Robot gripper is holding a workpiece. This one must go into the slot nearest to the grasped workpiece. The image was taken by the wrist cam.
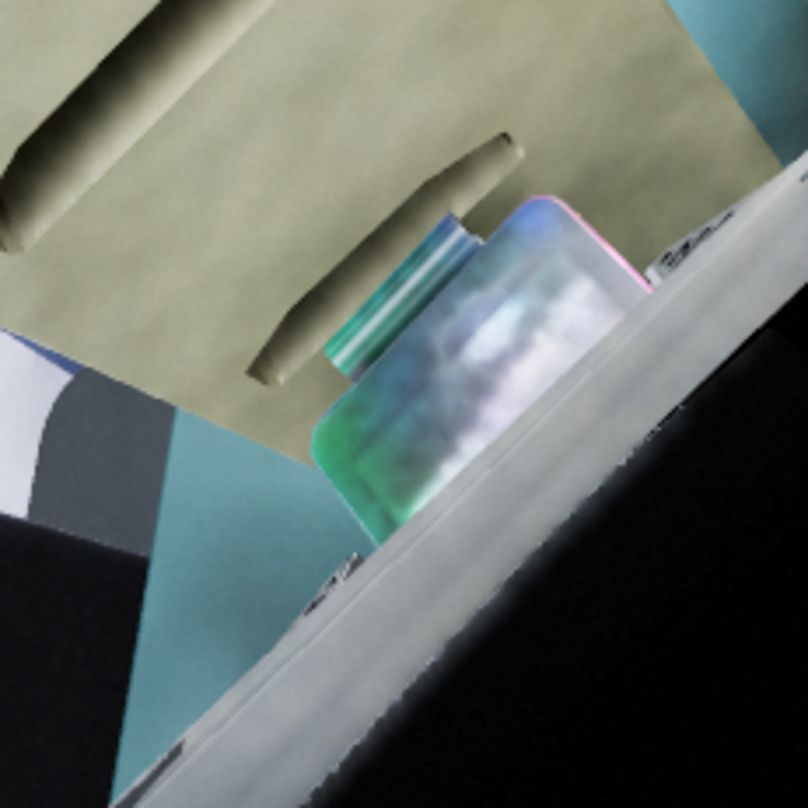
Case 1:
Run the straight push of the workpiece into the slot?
No. Swing the workpiece's tail end 6° to the left and 3° toward the viewer, pivoting on its leading end. Then slide it straight in.
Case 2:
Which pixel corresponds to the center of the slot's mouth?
(378, 260)
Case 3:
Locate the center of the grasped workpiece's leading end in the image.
(392, 282)
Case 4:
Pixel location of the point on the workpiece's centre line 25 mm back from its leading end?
(492, 396)
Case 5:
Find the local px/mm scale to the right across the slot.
7.0
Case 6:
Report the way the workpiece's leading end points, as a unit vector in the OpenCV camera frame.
[-0.59, -0.66, 0.47]
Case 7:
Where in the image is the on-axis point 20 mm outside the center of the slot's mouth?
(439, 354)
